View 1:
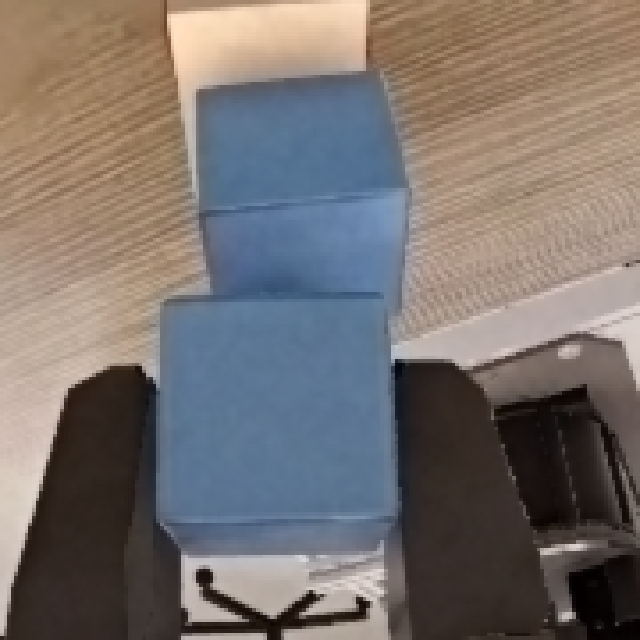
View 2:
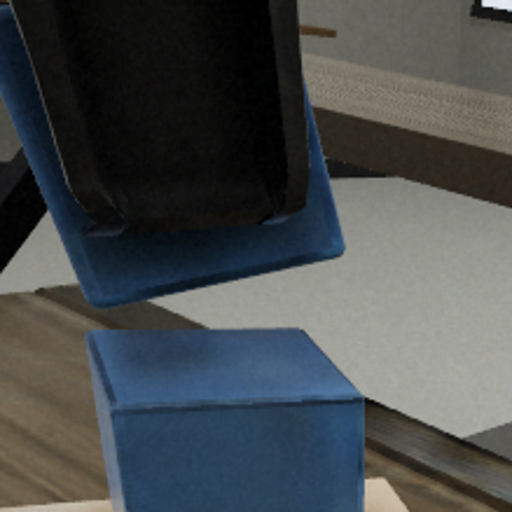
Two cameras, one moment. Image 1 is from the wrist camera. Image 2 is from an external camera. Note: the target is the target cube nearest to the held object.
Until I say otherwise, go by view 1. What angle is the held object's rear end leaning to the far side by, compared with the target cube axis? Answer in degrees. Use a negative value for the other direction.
13
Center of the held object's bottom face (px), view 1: (274, 334)
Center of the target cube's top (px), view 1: (307, 269)
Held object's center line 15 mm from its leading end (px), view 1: (276, 438)
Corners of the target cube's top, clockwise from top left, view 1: (193, 211), (414, 191), (402, 319), (217, 336)
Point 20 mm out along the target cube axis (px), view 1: (321, 385)
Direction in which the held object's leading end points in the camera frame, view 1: [-0.02, -0.95, 0.30]
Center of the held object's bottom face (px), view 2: (207, 262)
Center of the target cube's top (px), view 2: (221, 360)
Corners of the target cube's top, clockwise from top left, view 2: (82, 327), (306, 325), (367, 395), (107, 408)
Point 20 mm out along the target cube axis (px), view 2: (208, 198)
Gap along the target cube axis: 11.2 mm
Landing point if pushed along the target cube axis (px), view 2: (215, 347)
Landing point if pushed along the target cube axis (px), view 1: (268, 272)
